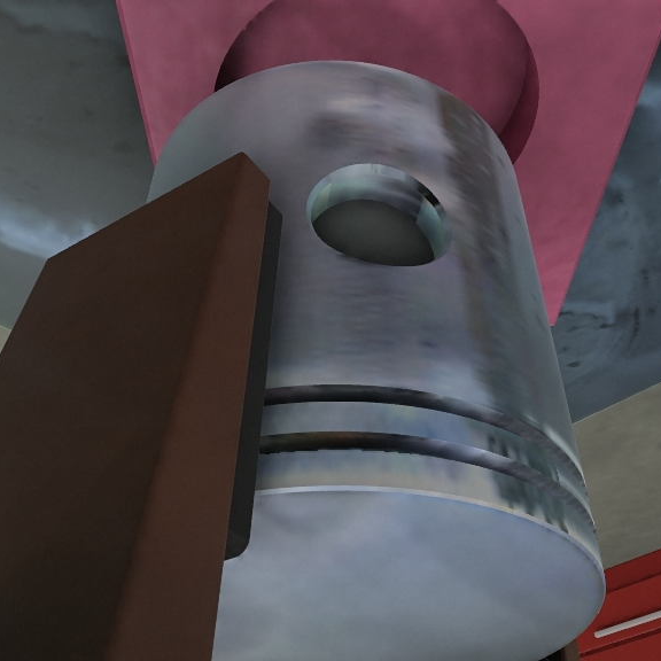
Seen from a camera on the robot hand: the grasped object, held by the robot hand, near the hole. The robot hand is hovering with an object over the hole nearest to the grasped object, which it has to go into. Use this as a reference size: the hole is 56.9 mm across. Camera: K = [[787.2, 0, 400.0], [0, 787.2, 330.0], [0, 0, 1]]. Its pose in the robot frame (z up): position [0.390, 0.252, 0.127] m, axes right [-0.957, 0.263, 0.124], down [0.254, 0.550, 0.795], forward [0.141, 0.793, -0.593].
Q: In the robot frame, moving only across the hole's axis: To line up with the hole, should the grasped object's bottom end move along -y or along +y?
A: +y

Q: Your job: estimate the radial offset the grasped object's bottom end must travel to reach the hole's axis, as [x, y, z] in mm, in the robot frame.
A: [-8.4, 3.2, 0.0]

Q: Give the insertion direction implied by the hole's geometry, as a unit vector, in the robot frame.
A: [0.00, 0.00, -1.00]

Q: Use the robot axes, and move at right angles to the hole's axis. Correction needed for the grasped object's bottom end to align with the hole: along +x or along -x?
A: -x

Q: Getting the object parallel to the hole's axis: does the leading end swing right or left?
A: left

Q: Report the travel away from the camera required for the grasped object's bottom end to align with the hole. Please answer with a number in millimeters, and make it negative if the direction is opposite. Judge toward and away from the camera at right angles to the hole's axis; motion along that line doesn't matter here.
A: 1.4

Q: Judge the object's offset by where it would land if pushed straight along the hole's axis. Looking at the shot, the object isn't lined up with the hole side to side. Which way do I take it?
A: Right

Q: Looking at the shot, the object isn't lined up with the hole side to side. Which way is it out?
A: Left

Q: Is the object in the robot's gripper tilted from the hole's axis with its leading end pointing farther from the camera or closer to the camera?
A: farther

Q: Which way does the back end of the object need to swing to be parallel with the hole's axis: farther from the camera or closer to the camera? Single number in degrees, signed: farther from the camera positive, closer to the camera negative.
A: 4
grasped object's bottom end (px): (338, 225)
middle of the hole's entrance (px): (378, 121)
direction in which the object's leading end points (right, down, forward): [-0.05, -0.76, 0.65]
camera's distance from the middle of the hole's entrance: 14.3 cm
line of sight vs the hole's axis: 39°
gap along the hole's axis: 25.1 mm
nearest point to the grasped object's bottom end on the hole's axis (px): (396, 224)
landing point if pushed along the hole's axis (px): (327, 122)
